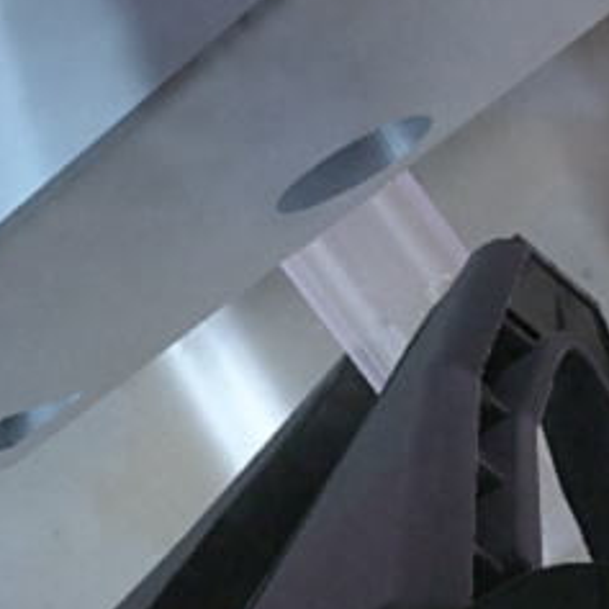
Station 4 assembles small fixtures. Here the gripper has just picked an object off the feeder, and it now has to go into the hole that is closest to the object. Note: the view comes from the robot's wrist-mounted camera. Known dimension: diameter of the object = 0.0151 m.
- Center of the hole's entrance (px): x=355, y=164
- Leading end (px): x=343, y=216
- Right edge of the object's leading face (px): x=407, y=169
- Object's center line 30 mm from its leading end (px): x=530, y=469
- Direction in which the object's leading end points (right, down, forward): [-0.60, -0.80, 0.03]
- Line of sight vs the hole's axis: 77°
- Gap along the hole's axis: 2 mm
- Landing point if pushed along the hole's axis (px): x=331, y=195
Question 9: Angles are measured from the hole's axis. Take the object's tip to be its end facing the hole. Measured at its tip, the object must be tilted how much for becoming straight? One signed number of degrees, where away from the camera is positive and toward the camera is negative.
+12°
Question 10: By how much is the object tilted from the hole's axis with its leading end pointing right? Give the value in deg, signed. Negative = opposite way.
-6
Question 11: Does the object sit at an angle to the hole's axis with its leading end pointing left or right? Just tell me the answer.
Left
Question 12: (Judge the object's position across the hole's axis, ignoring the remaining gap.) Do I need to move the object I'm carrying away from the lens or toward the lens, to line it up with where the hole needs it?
I need to move it toward the lens.
